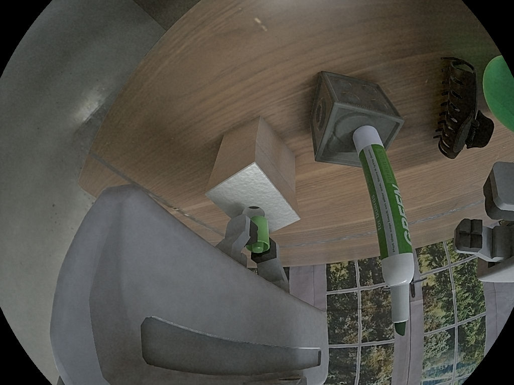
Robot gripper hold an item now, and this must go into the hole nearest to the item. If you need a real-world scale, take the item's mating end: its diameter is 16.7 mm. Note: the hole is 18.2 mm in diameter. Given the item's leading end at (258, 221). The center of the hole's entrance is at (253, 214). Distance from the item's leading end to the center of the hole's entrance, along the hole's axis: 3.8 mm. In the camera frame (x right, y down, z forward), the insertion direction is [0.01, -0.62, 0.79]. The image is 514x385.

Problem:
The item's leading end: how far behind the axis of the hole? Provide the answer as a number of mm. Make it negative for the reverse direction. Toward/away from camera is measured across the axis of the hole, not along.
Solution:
4.5
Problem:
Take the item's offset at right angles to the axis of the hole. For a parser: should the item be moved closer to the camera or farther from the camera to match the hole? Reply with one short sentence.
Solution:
It should be moved closer to the camera.
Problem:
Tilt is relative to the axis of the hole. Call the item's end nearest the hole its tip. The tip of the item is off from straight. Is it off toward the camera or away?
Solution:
toward
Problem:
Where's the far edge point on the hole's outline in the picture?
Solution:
(253, 222)
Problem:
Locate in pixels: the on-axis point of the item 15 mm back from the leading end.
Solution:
(257, 236)
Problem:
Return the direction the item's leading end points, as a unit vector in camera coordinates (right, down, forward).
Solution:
[0.01, -0.67, 0.74]
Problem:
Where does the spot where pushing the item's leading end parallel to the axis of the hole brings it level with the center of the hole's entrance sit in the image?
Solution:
(258, 218)
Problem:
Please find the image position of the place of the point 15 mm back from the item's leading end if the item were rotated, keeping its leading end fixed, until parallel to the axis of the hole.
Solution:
(257, 236)
